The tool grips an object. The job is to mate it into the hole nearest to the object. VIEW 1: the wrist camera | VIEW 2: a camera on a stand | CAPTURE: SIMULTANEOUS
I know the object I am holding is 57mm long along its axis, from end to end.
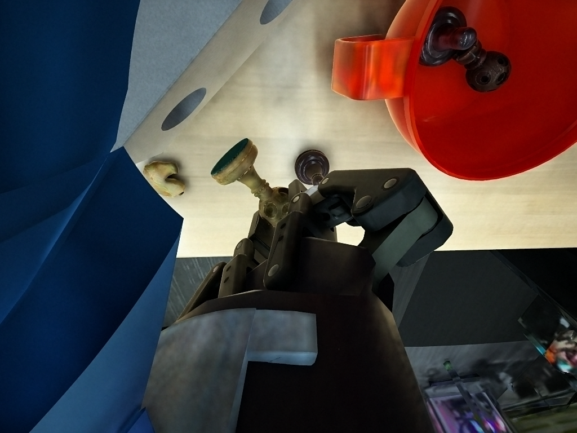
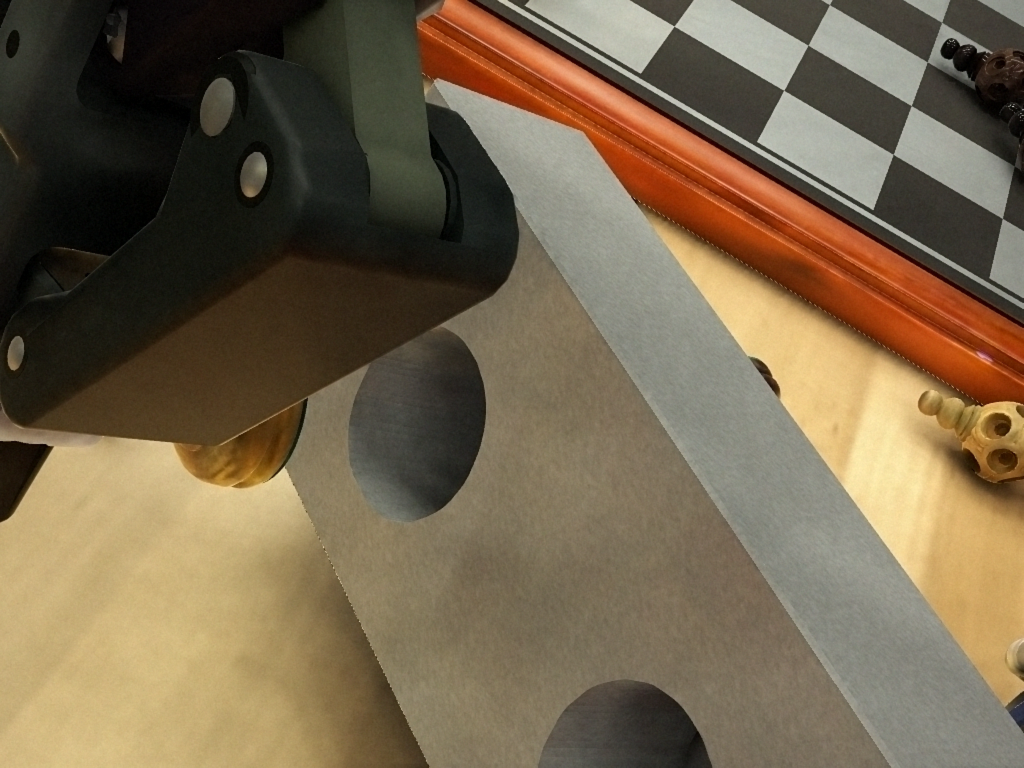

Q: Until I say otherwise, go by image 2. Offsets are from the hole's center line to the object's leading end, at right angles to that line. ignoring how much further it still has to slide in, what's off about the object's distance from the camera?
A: it's too close
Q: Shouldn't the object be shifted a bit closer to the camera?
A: No
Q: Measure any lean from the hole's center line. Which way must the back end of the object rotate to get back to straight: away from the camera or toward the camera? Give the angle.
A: Toward the camera, 9°
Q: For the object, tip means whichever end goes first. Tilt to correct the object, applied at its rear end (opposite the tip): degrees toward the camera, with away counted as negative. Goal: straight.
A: 9°
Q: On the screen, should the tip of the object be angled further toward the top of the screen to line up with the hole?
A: No
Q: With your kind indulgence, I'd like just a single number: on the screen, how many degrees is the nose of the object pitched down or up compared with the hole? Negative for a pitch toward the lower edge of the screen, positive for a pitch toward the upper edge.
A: +6°
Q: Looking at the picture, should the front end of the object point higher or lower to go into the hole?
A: lower
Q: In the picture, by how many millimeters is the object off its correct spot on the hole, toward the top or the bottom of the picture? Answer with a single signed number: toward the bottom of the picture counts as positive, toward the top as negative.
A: -1.6 mm
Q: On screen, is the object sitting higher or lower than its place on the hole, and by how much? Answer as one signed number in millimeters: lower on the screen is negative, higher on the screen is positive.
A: +1.6 mm
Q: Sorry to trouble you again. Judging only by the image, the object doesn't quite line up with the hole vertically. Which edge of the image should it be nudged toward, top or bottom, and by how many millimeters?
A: Bottom, 1.6 mm
